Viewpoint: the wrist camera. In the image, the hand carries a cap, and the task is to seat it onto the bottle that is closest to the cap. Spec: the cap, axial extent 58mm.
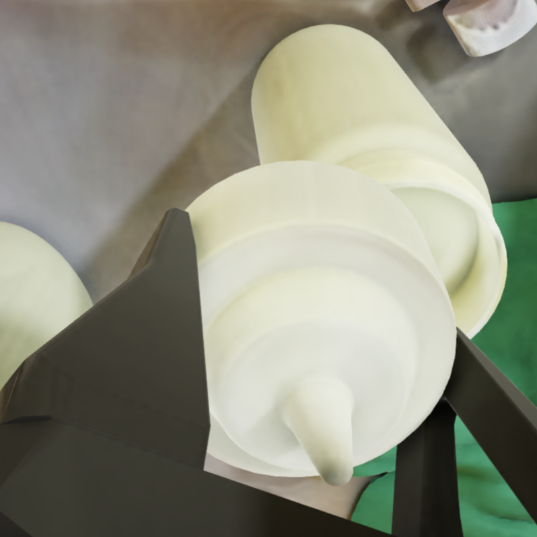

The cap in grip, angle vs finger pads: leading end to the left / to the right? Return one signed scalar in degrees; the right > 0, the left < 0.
0

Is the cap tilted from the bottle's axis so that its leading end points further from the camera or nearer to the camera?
nearer

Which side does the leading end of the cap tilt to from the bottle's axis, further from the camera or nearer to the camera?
nearer

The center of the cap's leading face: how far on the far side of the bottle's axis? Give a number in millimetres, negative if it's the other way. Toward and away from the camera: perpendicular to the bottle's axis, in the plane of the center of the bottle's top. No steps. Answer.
-23.8

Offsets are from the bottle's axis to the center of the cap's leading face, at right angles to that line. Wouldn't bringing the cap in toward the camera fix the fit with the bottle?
No

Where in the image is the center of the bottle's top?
(404, 277)

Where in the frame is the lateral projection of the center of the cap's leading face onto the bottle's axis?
(436, 350)

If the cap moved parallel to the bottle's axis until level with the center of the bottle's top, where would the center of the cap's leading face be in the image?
(281, 220)
